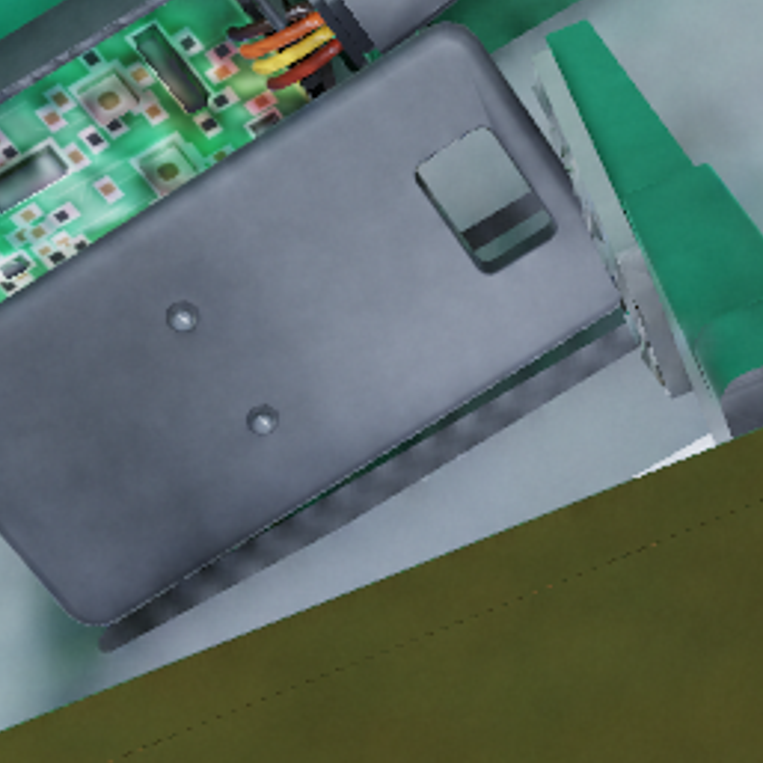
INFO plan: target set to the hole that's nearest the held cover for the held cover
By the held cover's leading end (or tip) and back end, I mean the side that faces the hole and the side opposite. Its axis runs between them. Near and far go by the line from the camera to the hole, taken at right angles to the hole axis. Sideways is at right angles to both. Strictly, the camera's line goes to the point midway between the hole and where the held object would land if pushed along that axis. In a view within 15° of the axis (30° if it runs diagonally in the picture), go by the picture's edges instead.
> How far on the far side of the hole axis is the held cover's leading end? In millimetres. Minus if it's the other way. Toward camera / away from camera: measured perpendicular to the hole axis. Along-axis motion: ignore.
0.5

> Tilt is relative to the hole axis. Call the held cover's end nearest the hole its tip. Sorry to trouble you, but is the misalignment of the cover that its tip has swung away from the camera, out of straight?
No

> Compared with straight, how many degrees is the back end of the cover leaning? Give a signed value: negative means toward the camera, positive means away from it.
+13°

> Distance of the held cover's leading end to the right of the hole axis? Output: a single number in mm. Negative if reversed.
0.0

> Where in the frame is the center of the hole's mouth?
[380, 484]

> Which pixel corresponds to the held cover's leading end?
[364, 466]

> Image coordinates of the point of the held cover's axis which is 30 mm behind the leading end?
[191, 240]

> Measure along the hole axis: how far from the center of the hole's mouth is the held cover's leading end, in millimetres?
2.7 mm

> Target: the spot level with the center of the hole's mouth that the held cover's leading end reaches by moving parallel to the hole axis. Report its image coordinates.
[378, 482]

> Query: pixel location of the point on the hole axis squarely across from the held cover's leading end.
[366, 468]

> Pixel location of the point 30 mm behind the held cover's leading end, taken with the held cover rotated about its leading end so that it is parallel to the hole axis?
[195, 274]
